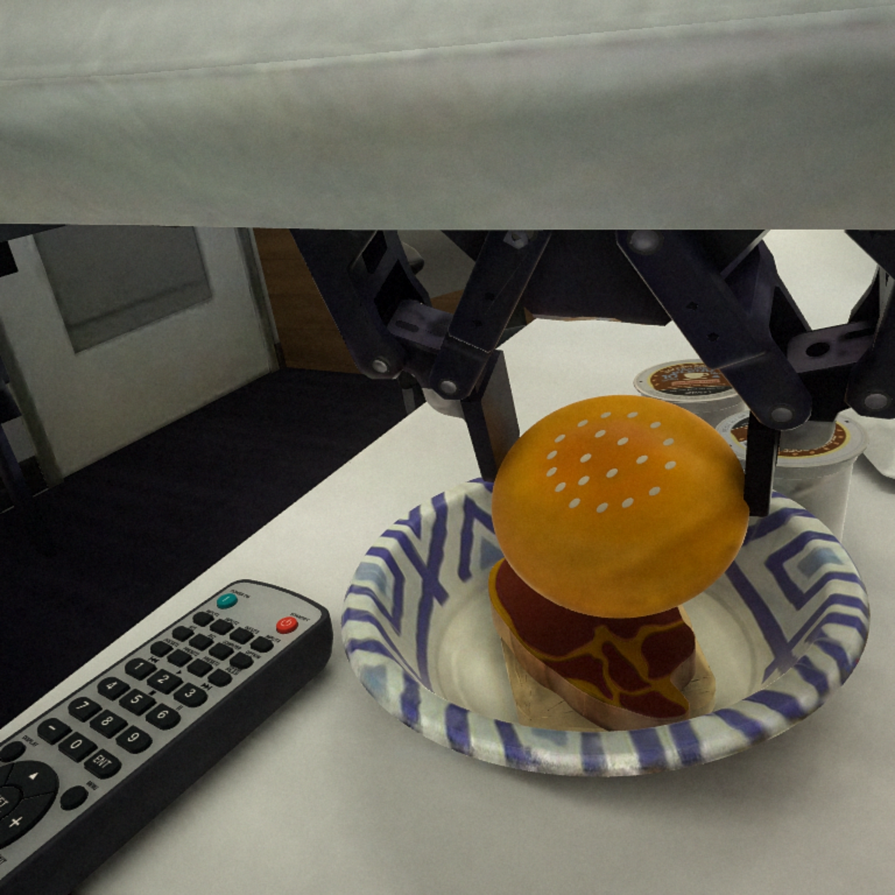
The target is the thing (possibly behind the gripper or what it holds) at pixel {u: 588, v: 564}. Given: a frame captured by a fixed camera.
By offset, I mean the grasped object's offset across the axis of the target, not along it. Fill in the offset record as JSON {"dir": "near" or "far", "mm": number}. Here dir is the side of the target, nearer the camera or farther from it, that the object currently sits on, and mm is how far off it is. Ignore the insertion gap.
{"dir": "near", "mm": 1.0}
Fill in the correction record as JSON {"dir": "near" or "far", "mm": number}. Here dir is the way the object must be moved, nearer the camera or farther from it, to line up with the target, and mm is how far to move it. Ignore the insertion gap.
{"dir": "far", "mm": 1.0}
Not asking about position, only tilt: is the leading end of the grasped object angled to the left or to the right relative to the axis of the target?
right
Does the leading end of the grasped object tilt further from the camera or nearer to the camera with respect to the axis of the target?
further
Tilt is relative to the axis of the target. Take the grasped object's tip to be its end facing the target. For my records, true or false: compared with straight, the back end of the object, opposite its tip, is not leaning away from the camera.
True
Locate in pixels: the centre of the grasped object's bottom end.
[616, 506]
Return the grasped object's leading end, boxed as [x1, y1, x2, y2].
[495, 412, 747, 619]
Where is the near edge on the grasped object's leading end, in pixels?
[628, 620]
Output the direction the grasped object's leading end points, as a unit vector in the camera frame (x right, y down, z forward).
[0.23, 0.62, 0.75]
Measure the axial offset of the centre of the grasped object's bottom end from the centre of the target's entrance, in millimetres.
20.0 mm
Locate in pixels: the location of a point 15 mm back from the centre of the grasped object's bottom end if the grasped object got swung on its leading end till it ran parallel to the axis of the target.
[613, 459]
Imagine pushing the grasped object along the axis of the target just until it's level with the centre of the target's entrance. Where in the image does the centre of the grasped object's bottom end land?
[619, 564]
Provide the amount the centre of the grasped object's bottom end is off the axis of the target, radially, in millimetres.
9.3 mm
